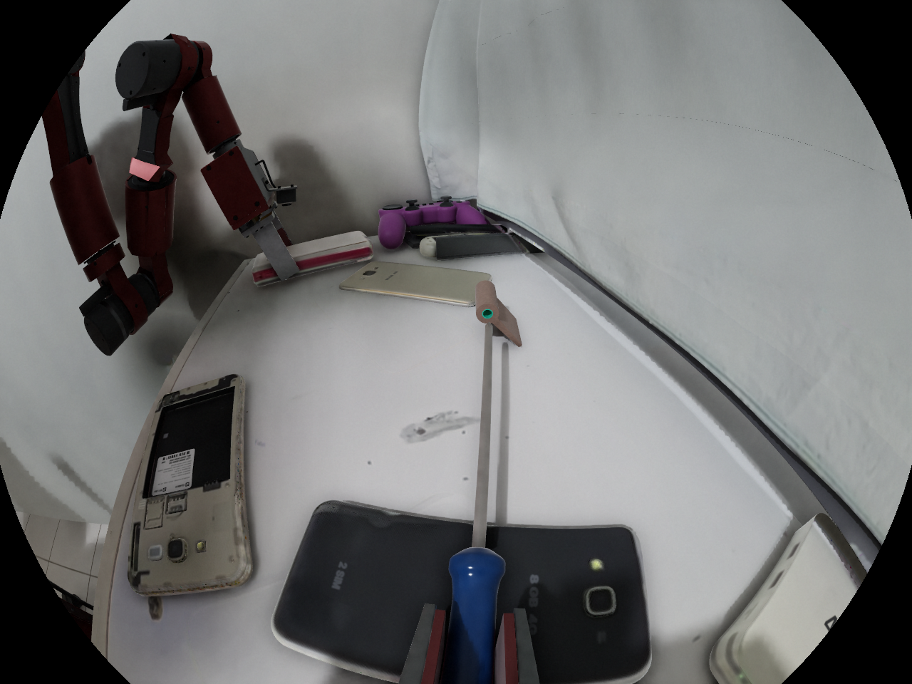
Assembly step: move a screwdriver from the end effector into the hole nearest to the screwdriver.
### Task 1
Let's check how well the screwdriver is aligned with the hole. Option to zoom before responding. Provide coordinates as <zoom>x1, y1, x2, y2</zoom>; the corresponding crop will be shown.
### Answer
<zoom>420, 270, 520, 370</zoom>
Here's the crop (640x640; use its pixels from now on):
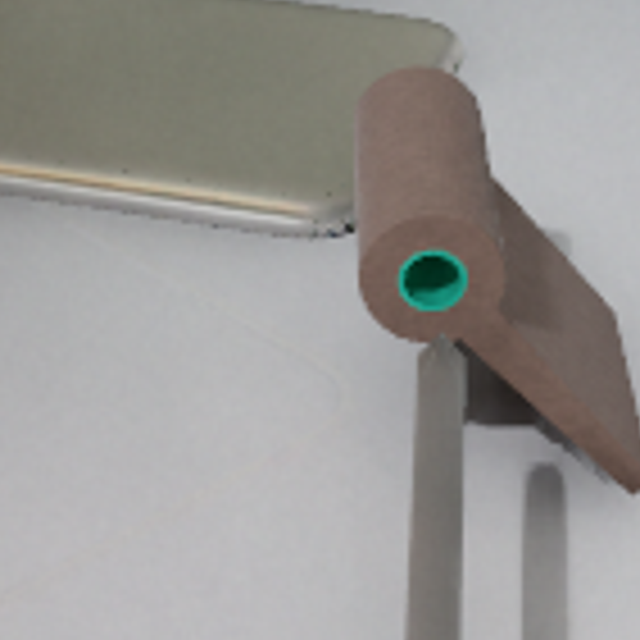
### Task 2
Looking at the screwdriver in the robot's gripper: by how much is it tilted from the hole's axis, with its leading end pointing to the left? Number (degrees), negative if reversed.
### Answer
-4
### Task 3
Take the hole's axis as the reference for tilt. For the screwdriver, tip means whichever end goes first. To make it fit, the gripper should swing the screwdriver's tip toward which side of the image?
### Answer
Left
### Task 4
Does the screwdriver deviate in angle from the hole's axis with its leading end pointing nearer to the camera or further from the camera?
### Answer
Nearer
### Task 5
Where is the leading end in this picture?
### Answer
(441, 334)
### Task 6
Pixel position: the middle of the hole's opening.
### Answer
(432, 280)
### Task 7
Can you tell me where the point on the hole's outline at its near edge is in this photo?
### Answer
(430, 255)
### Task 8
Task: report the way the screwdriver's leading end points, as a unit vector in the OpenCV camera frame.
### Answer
[0.09, -0.61, 0.78]
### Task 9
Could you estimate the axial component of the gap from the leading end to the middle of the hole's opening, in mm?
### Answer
12.3
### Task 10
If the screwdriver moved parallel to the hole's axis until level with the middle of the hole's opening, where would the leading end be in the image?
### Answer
(435, 275)
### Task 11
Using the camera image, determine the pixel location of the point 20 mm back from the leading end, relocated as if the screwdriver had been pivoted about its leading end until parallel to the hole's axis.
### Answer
(451, 445)
